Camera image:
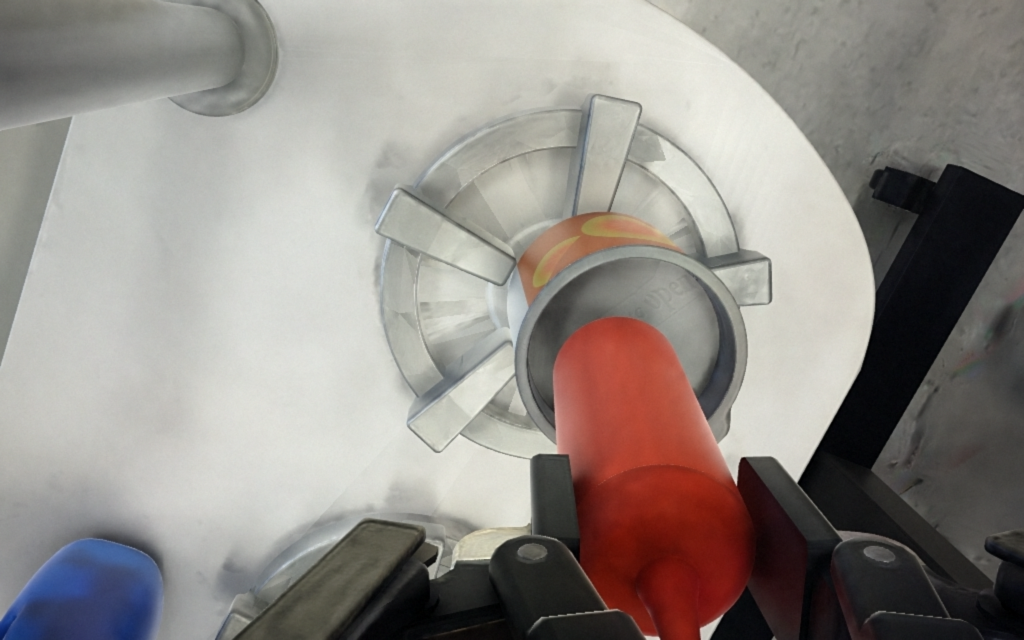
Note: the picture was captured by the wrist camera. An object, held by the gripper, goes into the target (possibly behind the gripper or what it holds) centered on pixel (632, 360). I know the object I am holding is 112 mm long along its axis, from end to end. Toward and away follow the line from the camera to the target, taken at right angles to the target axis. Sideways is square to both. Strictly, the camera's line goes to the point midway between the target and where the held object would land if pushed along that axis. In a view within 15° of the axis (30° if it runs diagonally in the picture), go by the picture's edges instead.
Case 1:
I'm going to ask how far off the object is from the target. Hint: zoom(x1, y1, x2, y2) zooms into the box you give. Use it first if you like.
zoom(260, 10, 890, 640)
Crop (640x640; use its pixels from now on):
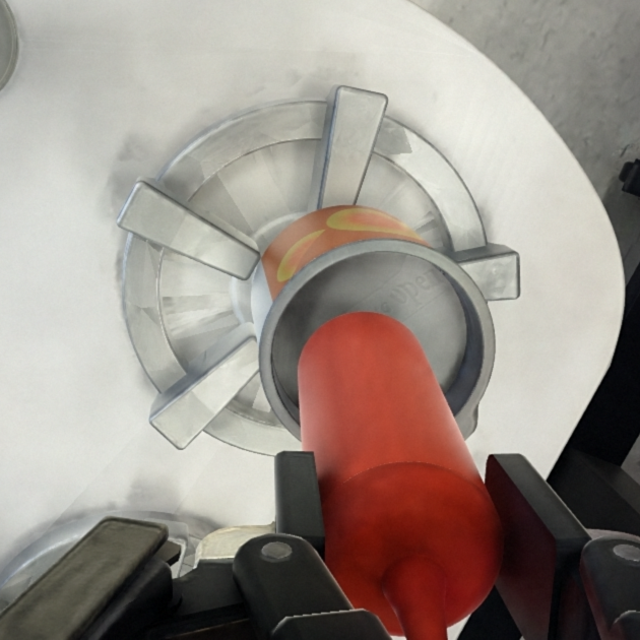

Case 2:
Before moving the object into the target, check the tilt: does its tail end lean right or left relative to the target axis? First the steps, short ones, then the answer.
Leading end at (361, 369)
50 mm back along its center line: (383, 459)
If it were straight, that would be at (407, 452)
The difference has a component of 24.1 px left
At about 4.67 px/mm, that's 24.1 / 4.67 = 5.2 mm
Its tail end leans asin(5.2 / 50) = 6° that way, so its leading end points right
Answer: Left
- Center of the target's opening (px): (377, 356)
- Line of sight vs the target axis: 24 degrees
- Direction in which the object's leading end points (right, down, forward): [0.02, -0.32, 0.95]
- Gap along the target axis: 6.3 mm
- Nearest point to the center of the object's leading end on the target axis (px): (383, 364)
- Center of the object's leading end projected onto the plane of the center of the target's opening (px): (356, 361)
